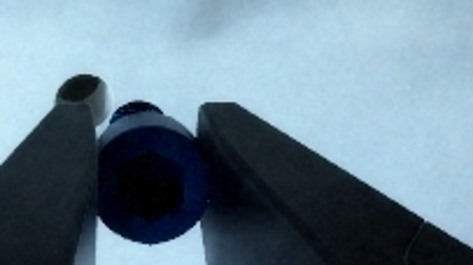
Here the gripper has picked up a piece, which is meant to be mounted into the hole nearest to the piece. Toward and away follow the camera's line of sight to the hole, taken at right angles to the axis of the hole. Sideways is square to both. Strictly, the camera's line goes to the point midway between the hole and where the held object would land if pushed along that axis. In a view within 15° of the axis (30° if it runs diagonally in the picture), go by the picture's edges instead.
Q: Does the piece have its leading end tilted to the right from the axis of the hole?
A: Yes

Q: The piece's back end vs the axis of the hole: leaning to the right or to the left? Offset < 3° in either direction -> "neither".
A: Left

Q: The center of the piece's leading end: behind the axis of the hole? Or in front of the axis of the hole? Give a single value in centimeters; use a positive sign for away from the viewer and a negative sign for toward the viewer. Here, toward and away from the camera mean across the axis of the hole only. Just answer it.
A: -0.1

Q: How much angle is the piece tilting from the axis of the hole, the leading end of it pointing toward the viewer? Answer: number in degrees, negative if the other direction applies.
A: -10.7

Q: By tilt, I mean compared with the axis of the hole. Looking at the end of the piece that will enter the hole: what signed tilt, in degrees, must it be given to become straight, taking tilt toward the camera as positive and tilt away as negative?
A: 10.7°

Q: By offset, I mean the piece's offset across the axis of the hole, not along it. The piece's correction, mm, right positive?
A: -5 mm

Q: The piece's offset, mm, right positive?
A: 5 mm

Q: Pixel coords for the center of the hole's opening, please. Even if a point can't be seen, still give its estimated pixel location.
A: [84, 102]

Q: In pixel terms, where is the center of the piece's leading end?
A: [138, 130]

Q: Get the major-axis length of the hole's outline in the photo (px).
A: 58 px

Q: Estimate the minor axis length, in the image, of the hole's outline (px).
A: 54 px

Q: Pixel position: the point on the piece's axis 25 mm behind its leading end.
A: [148, 178]

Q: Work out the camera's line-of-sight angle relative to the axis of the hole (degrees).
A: 19.9°

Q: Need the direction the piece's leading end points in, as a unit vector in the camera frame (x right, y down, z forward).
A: [0.01, -0.11, 0.99]

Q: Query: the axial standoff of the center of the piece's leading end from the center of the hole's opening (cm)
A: 2.1 cm

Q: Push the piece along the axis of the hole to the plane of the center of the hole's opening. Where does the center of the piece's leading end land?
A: [114, 84]

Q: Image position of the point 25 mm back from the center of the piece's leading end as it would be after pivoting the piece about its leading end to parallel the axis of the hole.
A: [178, 209]
